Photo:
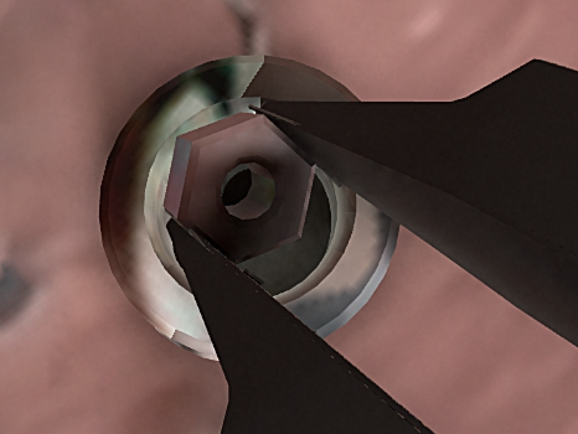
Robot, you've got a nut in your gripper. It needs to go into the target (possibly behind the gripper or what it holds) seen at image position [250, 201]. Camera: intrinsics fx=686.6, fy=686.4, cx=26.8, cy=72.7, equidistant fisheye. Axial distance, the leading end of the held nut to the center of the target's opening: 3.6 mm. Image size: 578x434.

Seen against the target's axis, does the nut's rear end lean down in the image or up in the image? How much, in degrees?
down, 16°
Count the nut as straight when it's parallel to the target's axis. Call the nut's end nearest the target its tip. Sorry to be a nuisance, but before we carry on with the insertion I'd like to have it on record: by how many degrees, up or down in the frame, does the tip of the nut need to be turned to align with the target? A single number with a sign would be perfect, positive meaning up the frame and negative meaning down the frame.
-16°
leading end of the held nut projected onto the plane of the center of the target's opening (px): (226, 184)
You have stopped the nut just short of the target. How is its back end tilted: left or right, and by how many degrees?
Right, 16°
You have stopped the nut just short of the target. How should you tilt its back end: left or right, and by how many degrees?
Left, 16°
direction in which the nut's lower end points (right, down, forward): [0.03, 0.03, 1.00]
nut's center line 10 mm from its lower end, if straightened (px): (222, 166)
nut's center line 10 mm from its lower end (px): (250, 192)
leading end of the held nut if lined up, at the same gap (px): (250, 198)
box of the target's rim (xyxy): [147, 99, 354, 307]
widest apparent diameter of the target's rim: 210 px
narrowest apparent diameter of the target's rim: 204 px
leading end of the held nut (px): (225, 180)
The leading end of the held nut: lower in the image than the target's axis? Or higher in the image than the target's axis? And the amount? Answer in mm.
higher, 2.4 mm
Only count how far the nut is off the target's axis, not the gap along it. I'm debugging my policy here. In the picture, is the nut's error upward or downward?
Upward
